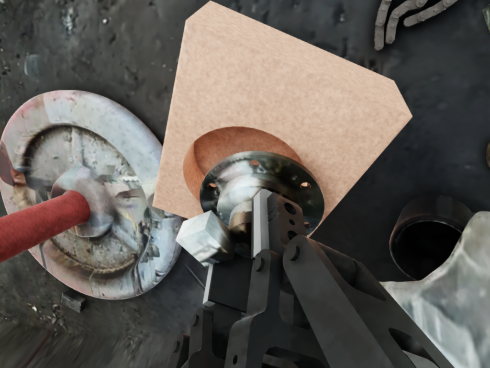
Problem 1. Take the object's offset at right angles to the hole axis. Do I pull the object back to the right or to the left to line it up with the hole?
left
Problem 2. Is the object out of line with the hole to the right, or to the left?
right
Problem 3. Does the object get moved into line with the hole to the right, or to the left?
left
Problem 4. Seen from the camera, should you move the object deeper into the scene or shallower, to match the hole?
Shallower
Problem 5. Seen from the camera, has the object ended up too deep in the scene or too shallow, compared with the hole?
Too deep
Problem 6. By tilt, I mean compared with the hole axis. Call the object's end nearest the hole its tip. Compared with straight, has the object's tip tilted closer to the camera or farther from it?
Farther from the camera.
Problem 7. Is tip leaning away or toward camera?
away
